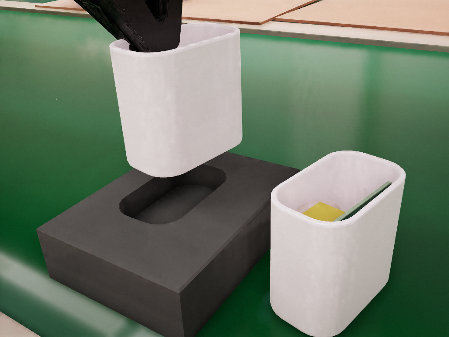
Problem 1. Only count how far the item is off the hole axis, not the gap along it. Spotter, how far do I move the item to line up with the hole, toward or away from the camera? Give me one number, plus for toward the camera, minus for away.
+2 mm
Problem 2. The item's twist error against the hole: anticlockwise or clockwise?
The twist error is clockwise.
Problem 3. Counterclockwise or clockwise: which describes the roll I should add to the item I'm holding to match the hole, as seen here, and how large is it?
Counterclockwise, 10°.
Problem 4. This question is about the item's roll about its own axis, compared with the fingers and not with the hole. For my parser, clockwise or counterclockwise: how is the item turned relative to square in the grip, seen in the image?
clockwise
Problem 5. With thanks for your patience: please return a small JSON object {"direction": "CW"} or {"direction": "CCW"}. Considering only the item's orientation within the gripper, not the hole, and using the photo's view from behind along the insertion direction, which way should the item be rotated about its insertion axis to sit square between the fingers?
{"direction": "CCW"}
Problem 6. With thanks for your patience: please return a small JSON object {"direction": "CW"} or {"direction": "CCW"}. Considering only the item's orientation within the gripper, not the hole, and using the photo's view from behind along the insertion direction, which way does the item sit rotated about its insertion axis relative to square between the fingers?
{"direction": "CW"}
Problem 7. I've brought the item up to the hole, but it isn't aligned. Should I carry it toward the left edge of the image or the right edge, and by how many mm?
The left edge, 6 mm
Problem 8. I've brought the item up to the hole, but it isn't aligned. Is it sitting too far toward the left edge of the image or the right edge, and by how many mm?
The right edge, 6 mm
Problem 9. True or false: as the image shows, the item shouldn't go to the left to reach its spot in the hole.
False
